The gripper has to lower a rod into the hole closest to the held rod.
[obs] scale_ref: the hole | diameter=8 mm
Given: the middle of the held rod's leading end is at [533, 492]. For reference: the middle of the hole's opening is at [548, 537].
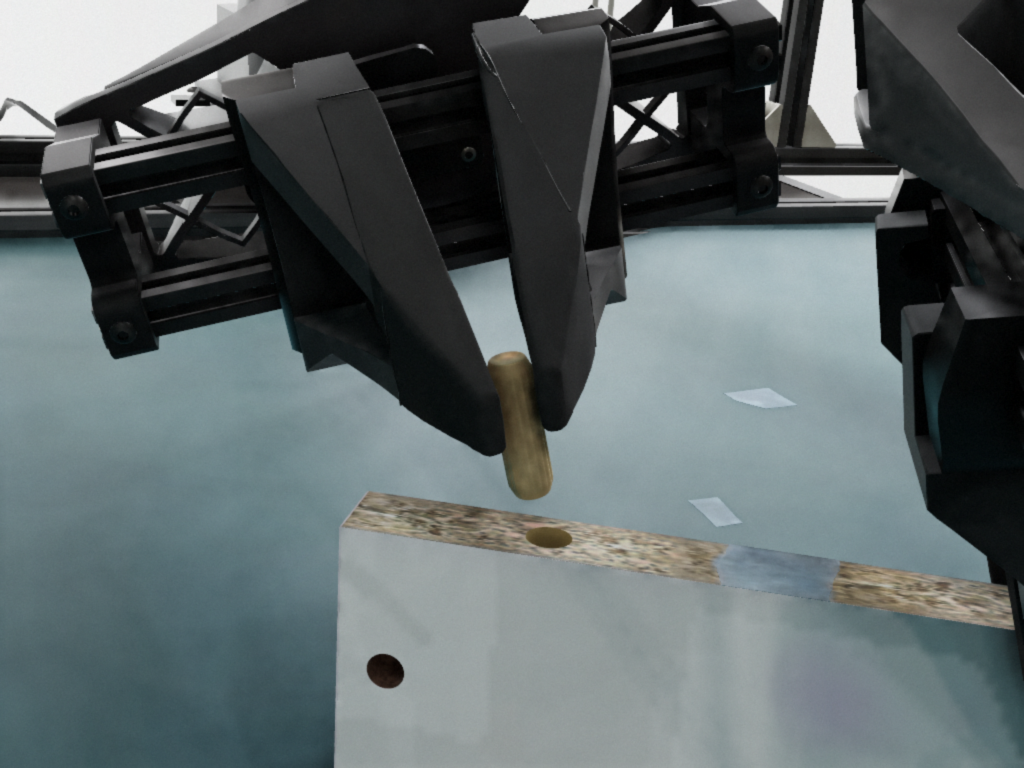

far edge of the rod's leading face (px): [534, 482]
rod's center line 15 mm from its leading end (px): [517, 412]
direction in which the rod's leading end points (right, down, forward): [0.18, 0.91, 0.37]
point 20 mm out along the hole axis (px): [559, 429]
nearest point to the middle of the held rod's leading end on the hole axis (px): [552, 496]
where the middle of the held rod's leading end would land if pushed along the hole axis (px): [529, 533]
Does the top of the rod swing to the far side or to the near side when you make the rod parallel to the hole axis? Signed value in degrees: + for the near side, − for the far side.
-2.7
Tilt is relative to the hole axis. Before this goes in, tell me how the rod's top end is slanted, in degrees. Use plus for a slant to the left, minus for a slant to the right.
+14.7°
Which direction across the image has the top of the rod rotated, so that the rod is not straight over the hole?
Left
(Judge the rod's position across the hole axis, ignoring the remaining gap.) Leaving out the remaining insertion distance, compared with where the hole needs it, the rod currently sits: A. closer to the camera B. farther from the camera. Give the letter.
B
